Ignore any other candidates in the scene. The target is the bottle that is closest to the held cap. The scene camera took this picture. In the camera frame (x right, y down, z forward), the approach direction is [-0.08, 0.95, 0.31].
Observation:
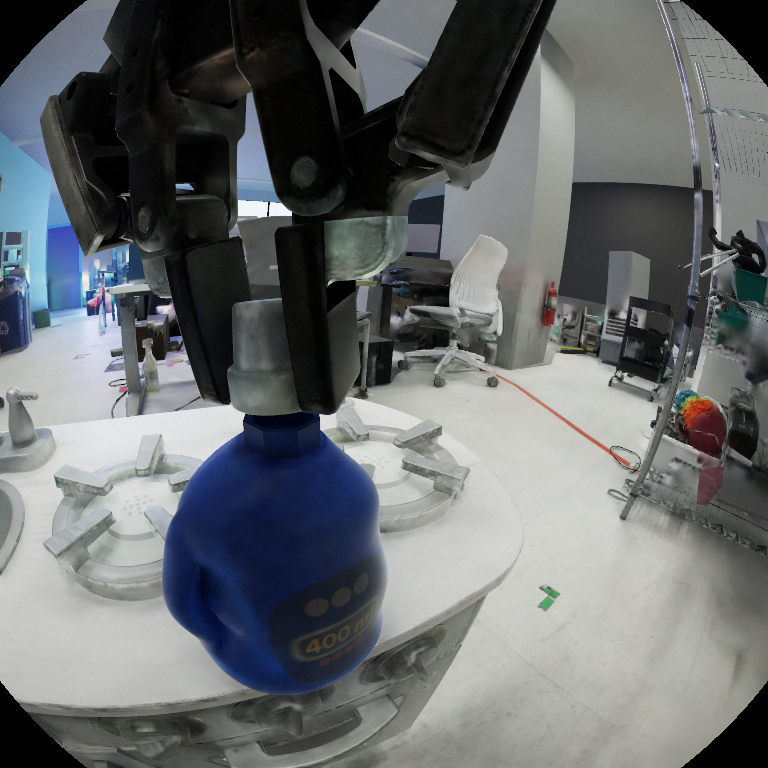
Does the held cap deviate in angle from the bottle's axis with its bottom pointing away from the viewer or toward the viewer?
Toward
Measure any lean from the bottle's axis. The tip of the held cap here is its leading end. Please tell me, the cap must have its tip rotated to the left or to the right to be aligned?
To the left.
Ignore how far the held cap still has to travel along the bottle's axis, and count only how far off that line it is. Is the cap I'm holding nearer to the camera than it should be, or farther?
It's farther than it should be.
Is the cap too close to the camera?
No.
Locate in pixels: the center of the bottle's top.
[281, 413]
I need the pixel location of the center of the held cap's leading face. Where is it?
[281, 398]
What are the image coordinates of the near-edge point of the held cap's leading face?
[281, 417]
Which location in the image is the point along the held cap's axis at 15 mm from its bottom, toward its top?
[275, 336]
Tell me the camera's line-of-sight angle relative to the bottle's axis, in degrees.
66°
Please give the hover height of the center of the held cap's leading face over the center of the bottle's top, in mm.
3.3 mm
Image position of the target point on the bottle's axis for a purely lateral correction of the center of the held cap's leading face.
[281, 400]
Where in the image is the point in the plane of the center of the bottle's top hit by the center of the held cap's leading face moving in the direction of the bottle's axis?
[281, 410]
